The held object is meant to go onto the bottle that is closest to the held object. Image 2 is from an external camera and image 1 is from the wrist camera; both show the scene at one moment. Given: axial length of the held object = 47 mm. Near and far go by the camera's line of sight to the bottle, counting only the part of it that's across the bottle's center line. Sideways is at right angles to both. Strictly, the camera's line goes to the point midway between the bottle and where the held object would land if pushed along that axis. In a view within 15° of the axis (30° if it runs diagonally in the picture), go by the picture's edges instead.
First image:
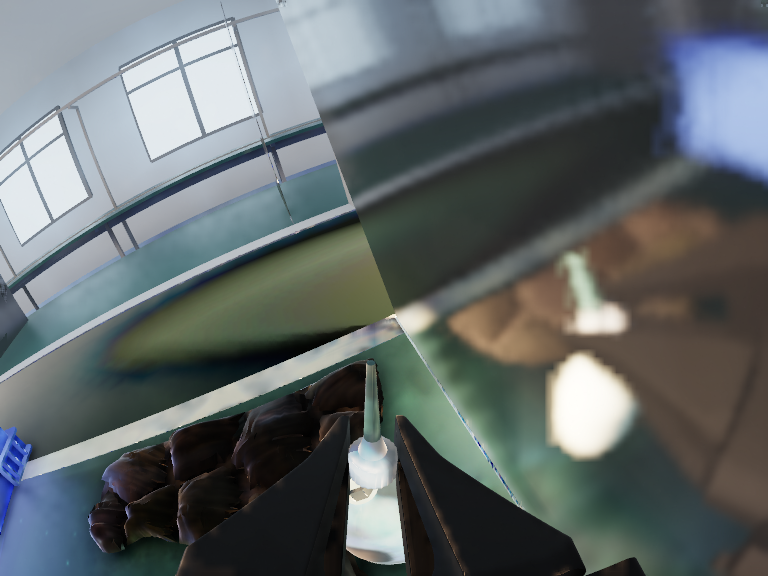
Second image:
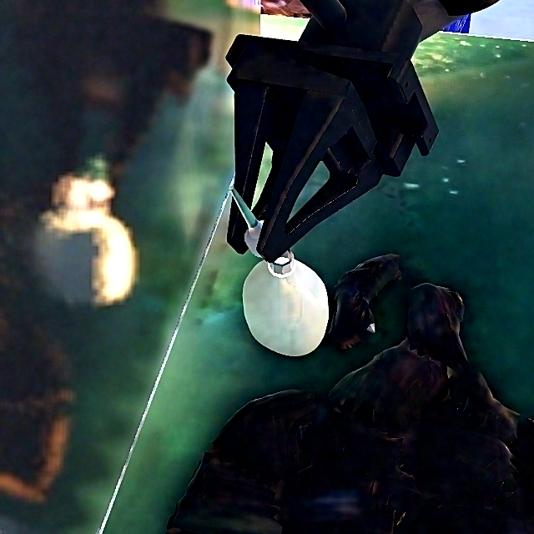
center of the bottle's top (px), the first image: (352, 478)
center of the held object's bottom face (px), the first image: (373, 470)
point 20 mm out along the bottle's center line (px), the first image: (332, 451)
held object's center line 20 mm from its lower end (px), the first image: (372, 432)
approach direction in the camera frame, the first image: [0.23, 0.81, 0.54]
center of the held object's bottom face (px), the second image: (266, 244)
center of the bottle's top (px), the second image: (281, 256)
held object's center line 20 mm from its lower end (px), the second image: (252, 221)
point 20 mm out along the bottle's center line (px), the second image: (279, 233)
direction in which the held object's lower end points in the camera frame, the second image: [0.34, 0.52, 0.78]
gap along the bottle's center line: 4 mm
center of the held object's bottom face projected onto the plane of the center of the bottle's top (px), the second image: (266, 249)
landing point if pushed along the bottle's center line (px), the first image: (376, 475)

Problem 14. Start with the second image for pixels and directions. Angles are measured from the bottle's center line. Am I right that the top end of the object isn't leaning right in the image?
Yes

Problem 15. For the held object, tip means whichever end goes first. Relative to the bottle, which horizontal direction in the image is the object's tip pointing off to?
Right

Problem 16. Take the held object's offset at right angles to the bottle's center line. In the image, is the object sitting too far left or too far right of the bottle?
Left

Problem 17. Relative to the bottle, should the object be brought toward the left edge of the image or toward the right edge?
It should be brought toward the right edge.

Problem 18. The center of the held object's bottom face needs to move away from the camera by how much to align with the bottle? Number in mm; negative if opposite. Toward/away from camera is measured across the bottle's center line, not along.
-5

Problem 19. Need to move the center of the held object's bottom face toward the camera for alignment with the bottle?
yes

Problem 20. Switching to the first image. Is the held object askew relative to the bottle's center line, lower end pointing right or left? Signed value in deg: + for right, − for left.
-16

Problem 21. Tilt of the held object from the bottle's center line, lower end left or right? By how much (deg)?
16° left
